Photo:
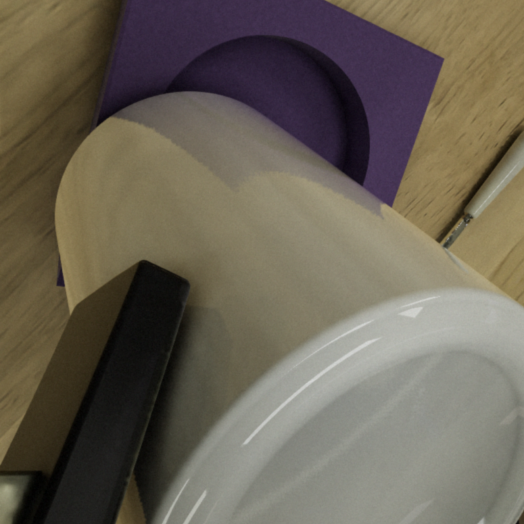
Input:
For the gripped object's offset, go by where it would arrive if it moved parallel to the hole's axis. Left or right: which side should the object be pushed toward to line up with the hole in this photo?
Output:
right

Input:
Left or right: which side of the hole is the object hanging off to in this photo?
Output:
left

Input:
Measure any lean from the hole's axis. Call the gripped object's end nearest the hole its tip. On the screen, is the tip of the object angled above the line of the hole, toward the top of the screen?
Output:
Yes

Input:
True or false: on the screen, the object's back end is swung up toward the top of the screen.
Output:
False

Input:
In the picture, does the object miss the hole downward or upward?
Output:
It misses downward in the picture.

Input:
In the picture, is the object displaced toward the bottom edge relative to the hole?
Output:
Yes

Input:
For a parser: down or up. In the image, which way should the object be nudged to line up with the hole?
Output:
up
